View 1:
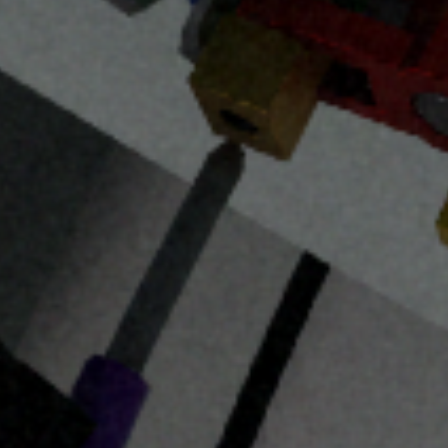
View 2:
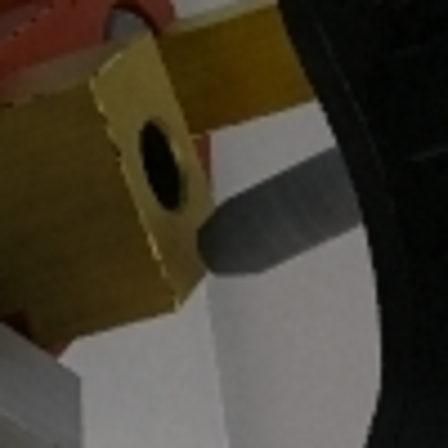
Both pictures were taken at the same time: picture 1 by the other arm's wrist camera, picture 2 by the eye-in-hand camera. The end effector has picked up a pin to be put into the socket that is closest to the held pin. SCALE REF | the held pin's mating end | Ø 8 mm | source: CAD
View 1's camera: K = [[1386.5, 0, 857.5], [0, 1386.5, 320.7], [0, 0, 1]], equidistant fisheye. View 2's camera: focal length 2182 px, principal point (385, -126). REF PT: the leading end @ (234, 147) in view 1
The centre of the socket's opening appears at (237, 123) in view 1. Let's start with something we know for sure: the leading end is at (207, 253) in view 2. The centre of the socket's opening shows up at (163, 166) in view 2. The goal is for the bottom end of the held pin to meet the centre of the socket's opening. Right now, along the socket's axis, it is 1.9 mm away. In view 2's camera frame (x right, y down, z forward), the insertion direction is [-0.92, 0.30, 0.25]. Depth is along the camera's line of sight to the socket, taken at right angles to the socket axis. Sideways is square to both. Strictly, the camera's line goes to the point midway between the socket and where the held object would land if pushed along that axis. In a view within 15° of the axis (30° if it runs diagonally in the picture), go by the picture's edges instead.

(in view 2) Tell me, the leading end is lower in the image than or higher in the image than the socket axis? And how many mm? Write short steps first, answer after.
Leading end at (207, 253), socket at (163, 166)
Gap along the axis ≈ 1.9 mm
Pushed straight in, it lands at (190, 258)
Its miss has a component of 96.3 px toward the bottom of the picture
Scale that way ≈ 10.28 px/mm
Offset = 96.3 / 10.28 = 9.4 mm
Answer: Lower, 9.4 mm
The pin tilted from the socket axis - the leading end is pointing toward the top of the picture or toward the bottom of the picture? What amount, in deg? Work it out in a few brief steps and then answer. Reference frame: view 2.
Leading end at (207, 253)
10 mm back along its center line: (295, 210)
If it were straight, that would be at (301, 226)
The difference has a component of 16.5 px toward the top of the picture
At about 10.47 px/mm, that's 16.5 / 10.47 = 1.6 mm
Its back end leans asin(1.6 / 10) = 9° that way, so its leading end points toward the bottom of the picture
Answer: Down, 9 degrees
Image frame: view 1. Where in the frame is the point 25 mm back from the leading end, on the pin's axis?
(179, 250)
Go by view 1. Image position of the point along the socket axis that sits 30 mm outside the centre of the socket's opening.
(170, 259)
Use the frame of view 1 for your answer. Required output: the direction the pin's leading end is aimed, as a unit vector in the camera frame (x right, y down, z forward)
[0.23, -0.85, 0.48]
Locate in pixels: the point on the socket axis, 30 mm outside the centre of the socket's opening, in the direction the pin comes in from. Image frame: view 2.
(446, 80)
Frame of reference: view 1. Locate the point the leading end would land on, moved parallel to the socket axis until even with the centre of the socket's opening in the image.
(238, 139)
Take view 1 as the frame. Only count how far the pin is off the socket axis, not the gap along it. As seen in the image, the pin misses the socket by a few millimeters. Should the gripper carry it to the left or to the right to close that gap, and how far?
To the left, 1.6 mm
